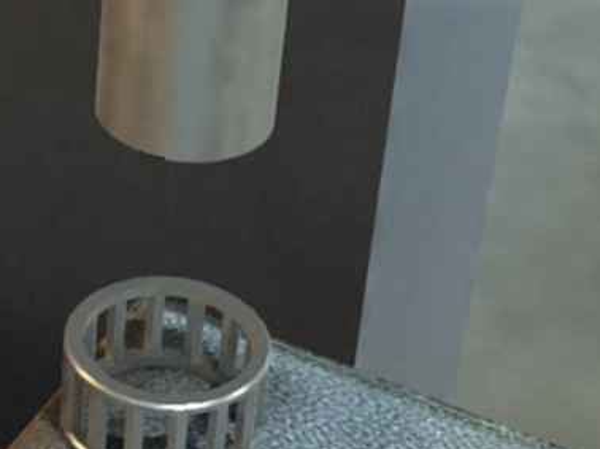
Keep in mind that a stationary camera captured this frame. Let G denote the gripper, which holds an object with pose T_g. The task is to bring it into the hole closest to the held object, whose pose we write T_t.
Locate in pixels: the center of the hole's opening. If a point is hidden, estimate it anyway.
(168, 339)
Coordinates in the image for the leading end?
(184, 118)
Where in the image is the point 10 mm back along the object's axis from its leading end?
(191, 39)
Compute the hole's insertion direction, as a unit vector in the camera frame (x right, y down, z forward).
[-0.14, 0.74, 0.66]
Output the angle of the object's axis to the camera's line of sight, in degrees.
59
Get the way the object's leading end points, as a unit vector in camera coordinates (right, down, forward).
[-0.14, 0.79, 0.60]
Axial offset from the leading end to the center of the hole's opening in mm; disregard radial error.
34 mm
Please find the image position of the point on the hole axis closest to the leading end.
(188, 107)
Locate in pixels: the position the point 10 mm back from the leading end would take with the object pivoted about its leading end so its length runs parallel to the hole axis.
(190, 42)
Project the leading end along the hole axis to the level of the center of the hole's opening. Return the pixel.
(165, 350)
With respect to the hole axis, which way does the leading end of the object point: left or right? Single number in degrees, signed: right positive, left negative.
0
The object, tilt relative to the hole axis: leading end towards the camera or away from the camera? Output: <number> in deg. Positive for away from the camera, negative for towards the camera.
-4
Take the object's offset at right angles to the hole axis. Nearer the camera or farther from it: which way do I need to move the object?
Farther from it.
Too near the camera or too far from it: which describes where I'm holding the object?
Too near the camera.
